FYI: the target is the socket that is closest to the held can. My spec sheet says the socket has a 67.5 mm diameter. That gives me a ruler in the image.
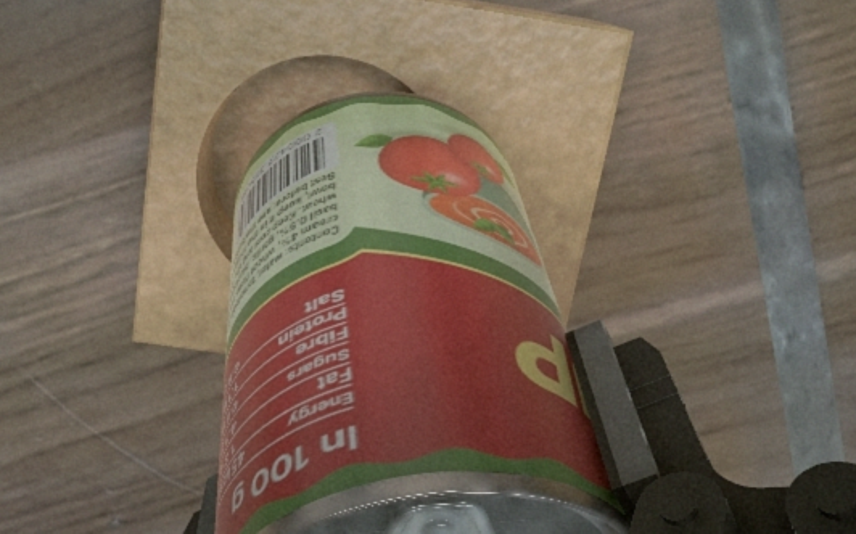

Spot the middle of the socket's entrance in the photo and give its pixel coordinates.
(324, 184)

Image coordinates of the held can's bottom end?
(375, 202)

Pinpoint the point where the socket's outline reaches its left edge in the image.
(196, 185)

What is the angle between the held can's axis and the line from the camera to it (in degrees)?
39°

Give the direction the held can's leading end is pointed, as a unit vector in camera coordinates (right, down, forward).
[-0.10, -0.63, 0.77]

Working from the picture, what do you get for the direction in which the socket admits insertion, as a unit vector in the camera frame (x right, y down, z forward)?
[-0.03, -0.27, 0.96]

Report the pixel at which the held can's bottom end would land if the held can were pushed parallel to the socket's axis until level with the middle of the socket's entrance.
(375, 180)

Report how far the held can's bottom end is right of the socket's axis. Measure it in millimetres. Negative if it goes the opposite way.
13.3

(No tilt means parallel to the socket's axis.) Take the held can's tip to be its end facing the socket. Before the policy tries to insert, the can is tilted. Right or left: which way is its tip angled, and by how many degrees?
Left, 4 degrees

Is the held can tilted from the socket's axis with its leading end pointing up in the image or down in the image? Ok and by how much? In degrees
up, 23°
